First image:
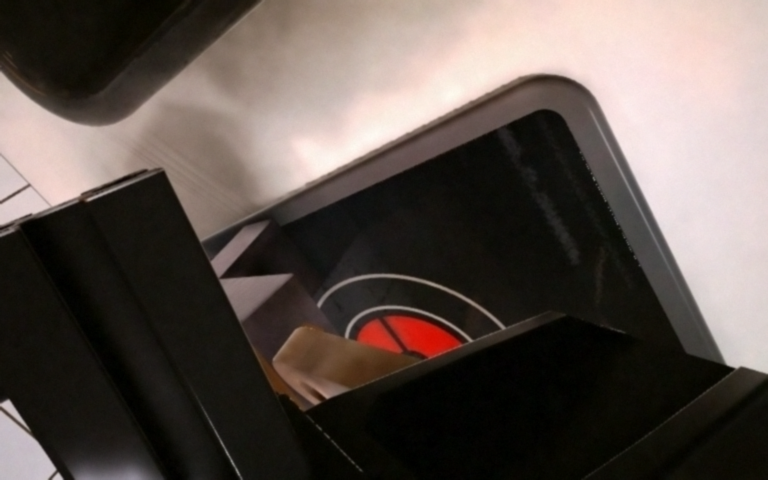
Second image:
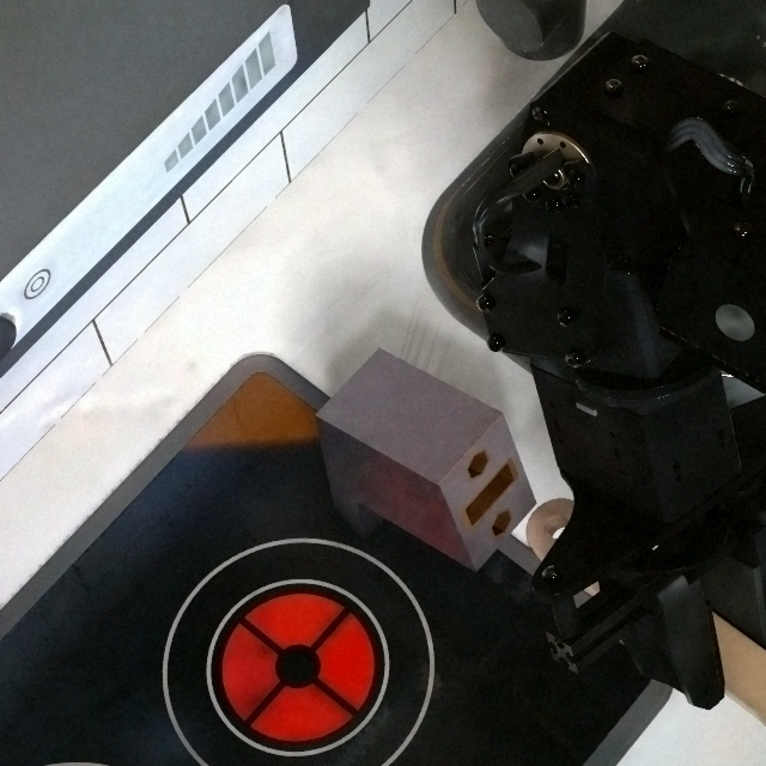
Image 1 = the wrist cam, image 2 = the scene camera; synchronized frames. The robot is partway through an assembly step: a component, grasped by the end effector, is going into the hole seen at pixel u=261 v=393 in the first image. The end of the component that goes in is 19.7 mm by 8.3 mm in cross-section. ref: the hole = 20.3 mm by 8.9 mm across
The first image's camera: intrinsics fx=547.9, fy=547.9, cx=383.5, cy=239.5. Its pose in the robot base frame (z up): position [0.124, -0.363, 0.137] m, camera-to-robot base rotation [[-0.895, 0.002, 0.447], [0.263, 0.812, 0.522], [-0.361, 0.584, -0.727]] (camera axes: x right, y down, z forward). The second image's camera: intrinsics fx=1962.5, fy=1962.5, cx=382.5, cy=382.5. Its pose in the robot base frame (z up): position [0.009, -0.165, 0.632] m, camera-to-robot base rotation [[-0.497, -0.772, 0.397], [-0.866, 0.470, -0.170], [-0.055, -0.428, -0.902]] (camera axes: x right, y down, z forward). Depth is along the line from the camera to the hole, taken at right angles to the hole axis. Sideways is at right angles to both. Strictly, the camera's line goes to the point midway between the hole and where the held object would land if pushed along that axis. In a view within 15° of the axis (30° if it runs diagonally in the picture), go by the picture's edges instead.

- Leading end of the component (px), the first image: (298, 365)
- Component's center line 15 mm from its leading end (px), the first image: (341, 380)
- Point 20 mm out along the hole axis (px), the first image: (303, 408)
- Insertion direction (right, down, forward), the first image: [-0.58, 0.08, 0.81]
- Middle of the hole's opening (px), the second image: (489, 494)
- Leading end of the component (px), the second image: (538, 515)
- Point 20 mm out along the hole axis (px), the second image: (539, 522)
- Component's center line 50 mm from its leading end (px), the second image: (656, 605)
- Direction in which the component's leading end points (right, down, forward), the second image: [-0.63, -0.47, 0.62]
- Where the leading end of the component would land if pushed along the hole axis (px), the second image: (503, 496)
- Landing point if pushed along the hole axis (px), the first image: (269, 359)
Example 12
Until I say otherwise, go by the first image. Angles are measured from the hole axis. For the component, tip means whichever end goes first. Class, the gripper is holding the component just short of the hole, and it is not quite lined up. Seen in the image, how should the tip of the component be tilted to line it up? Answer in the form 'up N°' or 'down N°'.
down 3°
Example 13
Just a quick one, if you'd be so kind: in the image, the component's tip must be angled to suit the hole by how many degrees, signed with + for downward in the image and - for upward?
+3°
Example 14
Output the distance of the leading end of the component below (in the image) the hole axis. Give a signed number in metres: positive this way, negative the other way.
-0.0075
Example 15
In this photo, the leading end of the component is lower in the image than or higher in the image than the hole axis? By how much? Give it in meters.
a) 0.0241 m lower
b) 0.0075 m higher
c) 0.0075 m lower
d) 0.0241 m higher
b
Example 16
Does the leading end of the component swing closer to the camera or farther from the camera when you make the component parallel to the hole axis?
Farther
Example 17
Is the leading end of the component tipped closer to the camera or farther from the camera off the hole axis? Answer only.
Closer
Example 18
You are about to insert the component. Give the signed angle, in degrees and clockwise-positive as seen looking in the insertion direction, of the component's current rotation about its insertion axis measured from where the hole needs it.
-8°
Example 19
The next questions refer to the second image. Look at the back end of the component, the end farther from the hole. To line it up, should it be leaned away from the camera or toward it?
Away
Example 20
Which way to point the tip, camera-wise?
Toward the camera.
